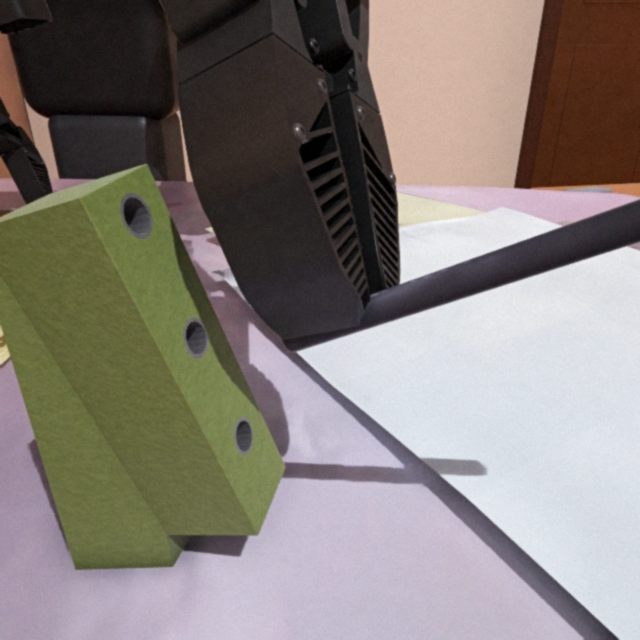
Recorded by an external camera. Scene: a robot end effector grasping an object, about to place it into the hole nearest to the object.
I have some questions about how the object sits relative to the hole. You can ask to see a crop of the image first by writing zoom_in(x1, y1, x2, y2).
zoom_in(160, 260, 320, 420)
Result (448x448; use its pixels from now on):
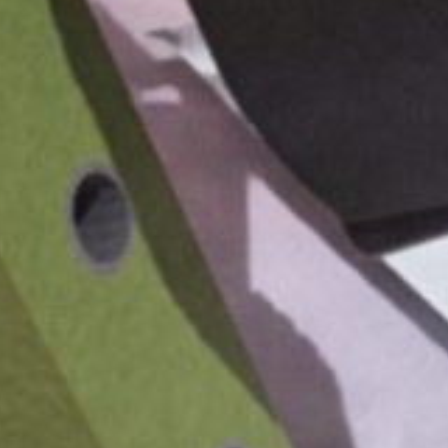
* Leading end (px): (359, 221)
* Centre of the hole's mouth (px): (101, 218)
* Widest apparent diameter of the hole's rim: 93 px
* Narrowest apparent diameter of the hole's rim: 54 px
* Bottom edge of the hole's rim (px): (108, 265)
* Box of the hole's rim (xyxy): [73, 172, 129, 264]
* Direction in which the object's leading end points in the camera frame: [-0.83, 0.29, 0.48]
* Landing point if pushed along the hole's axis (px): (149, 251)
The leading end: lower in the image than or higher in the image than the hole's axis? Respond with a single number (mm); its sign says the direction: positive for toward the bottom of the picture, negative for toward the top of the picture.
+4.0
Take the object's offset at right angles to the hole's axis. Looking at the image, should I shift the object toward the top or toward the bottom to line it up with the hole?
Shift it toward the top of the image.
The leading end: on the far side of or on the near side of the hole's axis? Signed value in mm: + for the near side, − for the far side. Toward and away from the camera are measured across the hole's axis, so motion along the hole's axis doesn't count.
-7.5
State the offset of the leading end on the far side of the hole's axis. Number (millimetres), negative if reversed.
+7.5
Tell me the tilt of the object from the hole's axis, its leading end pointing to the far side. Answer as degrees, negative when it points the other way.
+8
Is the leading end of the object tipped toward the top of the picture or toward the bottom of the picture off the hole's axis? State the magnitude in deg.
Down, 9 deg
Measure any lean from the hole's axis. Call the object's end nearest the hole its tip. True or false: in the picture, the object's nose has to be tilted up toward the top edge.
True
